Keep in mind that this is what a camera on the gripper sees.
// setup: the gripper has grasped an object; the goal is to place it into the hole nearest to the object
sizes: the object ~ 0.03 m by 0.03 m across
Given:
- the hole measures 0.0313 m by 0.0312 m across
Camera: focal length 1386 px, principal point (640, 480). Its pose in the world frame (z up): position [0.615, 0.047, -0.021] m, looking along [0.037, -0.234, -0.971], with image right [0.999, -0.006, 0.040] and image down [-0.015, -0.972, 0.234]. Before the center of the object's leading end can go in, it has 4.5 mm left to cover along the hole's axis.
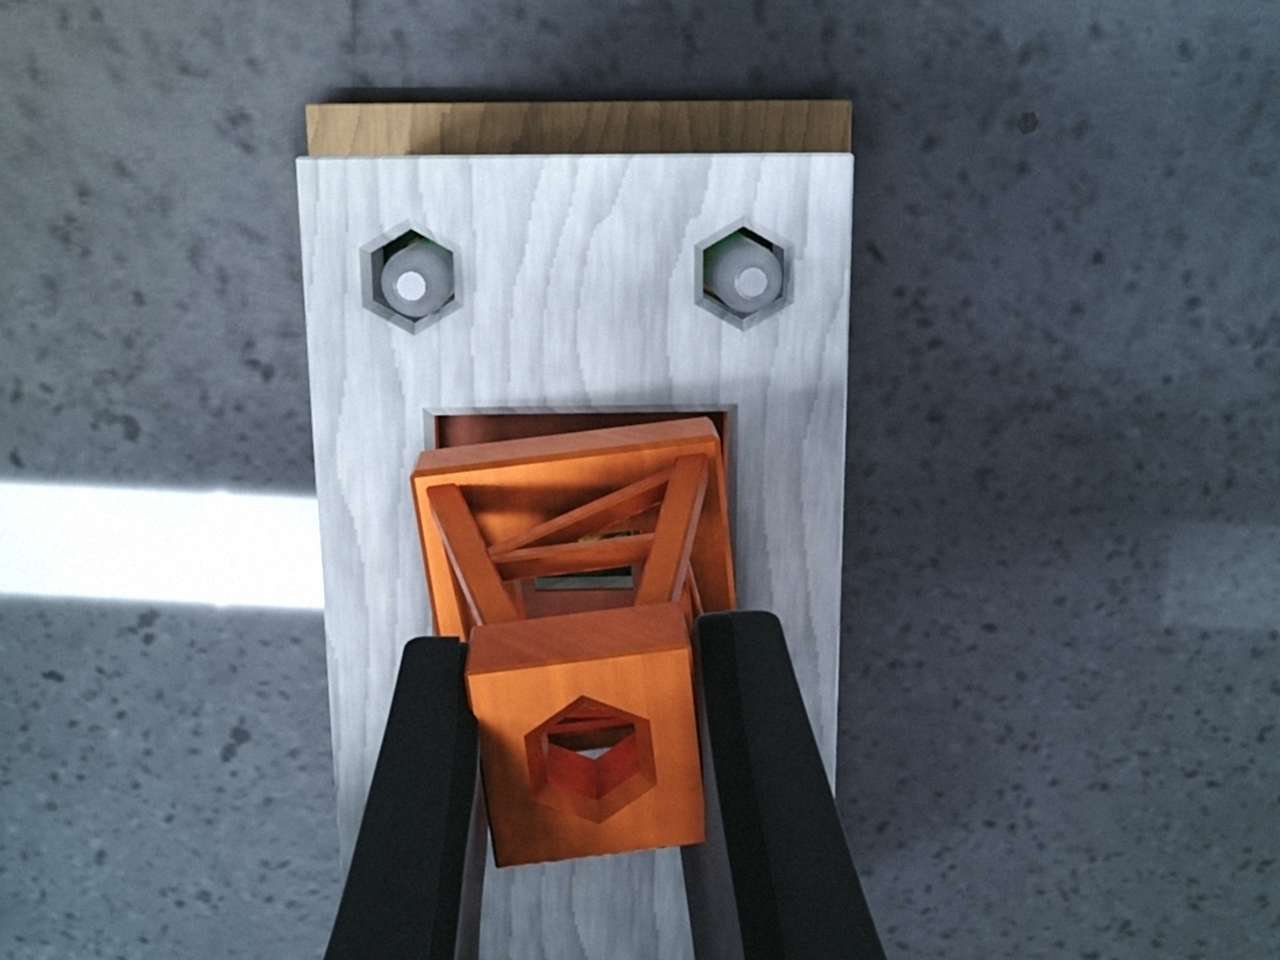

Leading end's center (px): (581, 569)
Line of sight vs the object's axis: 20.7°
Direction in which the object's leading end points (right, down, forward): [-0.06, -0.29, 0.95]
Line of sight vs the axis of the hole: 16.7°
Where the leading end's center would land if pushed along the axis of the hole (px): (581, 557)

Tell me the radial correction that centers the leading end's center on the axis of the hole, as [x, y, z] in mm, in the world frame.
[0.2, 0.1, 0.0]

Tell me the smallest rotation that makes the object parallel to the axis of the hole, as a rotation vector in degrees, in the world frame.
[-3, -1, 0]

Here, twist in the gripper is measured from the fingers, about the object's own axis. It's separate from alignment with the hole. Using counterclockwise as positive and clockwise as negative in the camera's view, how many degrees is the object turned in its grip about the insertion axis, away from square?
+6.7°

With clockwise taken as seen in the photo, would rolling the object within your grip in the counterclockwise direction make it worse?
Yes

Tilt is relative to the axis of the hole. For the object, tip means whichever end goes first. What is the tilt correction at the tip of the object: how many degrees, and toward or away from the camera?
3.4° away from the camera

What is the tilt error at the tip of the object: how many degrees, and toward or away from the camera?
3.4° toward the camera

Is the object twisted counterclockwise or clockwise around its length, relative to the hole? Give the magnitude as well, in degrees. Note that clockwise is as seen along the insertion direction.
Counterclockwise, 6.1°

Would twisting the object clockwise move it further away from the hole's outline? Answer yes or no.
No

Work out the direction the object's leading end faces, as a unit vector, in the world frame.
[-0.02, 0.06, -1.00]

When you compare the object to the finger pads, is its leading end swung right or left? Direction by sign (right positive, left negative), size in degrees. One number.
-0.5

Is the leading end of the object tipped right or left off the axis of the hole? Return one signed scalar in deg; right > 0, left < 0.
-1.0

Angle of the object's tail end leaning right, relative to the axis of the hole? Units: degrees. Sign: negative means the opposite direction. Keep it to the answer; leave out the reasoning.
+1.0
